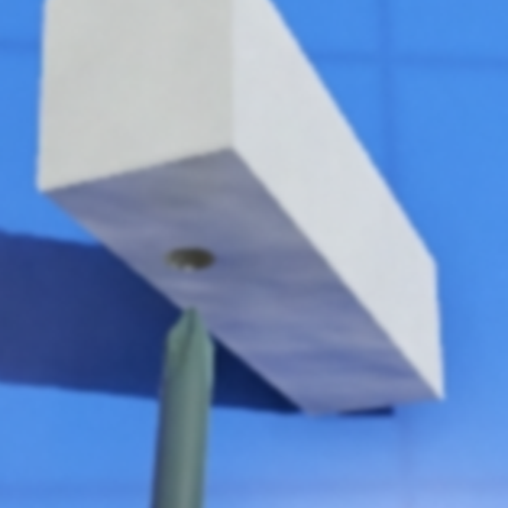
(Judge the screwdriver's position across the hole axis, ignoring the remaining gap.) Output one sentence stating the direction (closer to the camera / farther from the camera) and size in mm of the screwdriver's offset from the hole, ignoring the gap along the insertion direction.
The screwdriver is 6.3 mm closer to the camera.
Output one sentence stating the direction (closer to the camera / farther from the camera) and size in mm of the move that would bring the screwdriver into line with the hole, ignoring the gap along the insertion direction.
Move it 6.3 mm farther from the camera.
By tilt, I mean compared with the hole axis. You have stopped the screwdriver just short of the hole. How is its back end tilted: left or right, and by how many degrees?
Left, 4°
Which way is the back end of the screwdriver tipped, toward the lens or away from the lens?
Toward the lens
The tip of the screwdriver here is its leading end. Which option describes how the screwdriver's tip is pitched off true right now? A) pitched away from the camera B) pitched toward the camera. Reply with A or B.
A
